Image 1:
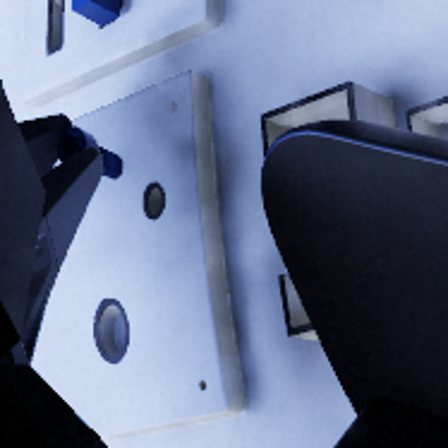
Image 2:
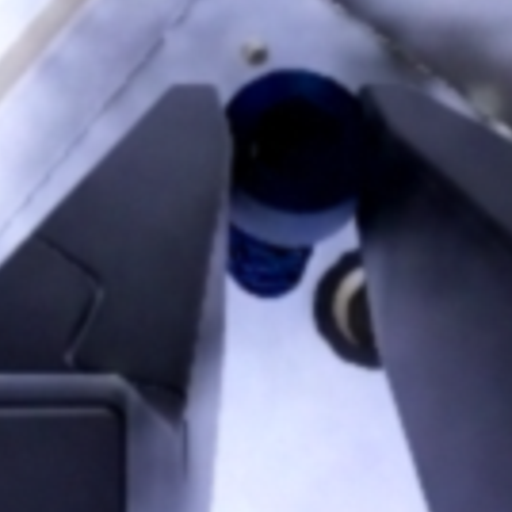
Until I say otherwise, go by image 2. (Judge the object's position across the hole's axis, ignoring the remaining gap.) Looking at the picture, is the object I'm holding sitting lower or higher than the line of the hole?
higher
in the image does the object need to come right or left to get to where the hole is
right
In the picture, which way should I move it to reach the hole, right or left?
right
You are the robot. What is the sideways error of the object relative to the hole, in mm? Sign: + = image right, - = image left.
-9 mm
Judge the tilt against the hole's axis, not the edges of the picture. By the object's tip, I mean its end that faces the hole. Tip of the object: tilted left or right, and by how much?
Left by 17°
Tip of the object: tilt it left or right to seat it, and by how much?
Right by 17°
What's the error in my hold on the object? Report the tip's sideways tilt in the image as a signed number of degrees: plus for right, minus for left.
-17°
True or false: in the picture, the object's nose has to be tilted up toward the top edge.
True
